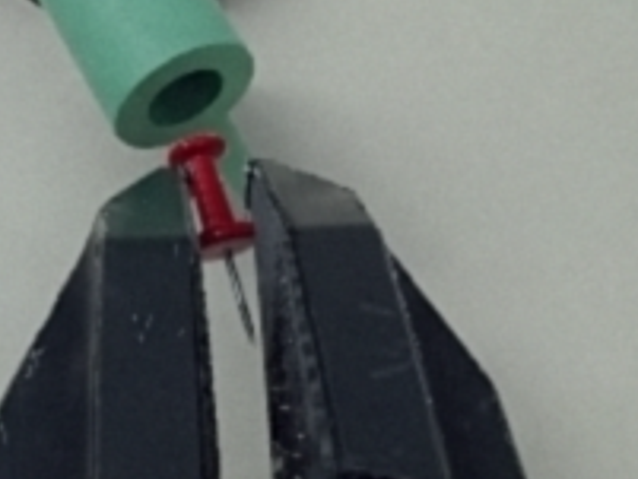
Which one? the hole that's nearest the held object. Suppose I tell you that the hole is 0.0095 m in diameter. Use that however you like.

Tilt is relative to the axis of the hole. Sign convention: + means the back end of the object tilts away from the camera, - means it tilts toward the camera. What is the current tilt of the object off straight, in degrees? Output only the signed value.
+3

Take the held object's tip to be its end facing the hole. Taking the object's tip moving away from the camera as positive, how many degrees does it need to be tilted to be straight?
3°

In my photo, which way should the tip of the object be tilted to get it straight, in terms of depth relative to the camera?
Away from the camera

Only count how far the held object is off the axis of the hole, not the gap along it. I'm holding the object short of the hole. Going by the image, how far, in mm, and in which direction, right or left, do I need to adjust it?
1.9 mm, right

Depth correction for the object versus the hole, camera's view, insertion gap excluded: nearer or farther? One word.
nearer

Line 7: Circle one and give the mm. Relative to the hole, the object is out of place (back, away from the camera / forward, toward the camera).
Back, away from the camera, 1.6 mm

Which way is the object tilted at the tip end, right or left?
Right

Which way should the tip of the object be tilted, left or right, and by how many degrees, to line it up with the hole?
Left, 13 degrees

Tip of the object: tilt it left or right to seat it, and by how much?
Left by 13°
